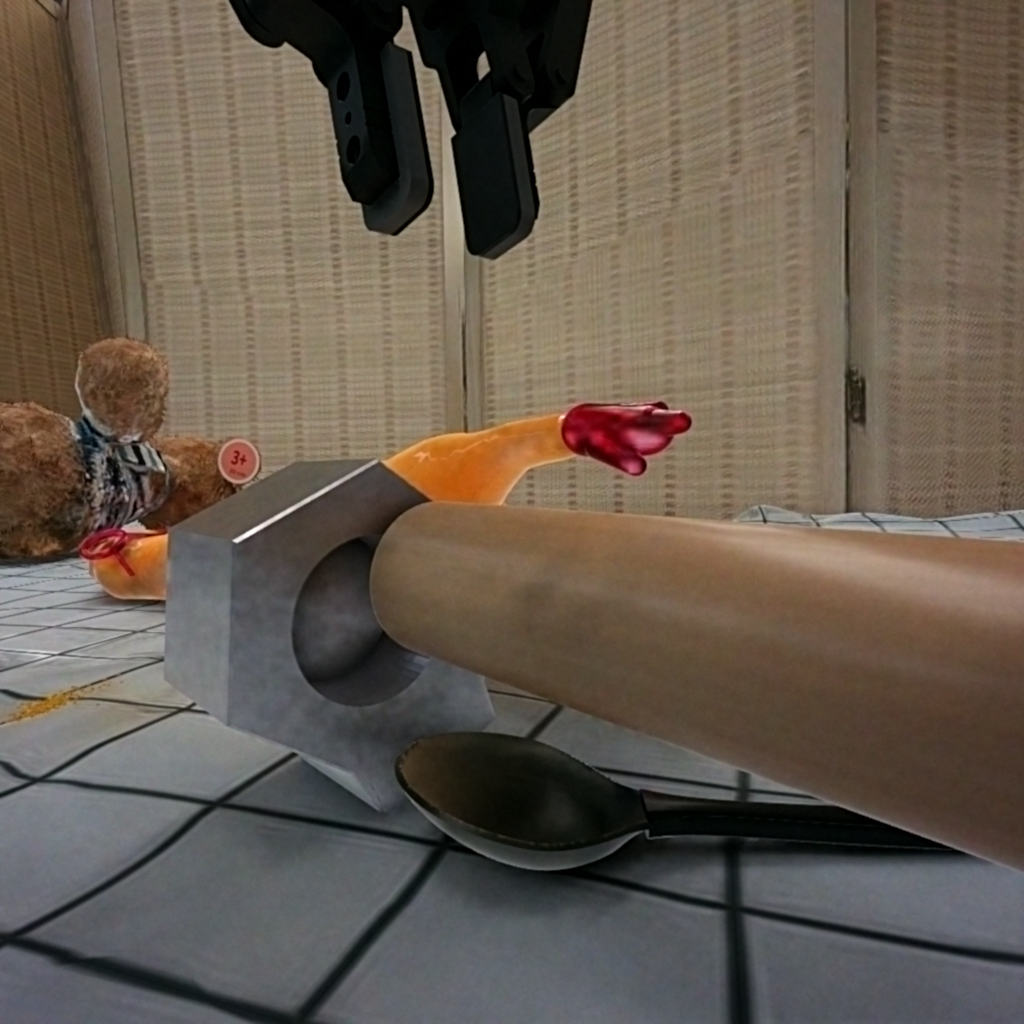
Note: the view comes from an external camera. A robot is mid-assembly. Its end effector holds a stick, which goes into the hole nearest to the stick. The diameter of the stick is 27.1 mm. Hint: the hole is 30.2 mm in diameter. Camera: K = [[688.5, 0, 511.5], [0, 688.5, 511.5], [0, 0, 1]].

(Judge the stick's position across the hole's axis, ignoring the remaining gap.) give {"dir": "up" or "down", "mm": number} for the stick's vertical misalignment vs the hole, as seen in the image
{"dir": "up", "mm": 10.0}
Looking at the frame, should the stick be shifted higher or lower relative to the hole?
Lower
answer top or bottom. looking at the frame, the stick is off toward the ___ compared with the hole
top
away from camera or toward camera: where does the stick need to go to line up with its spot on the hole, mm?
toward camera, 7.0 mm
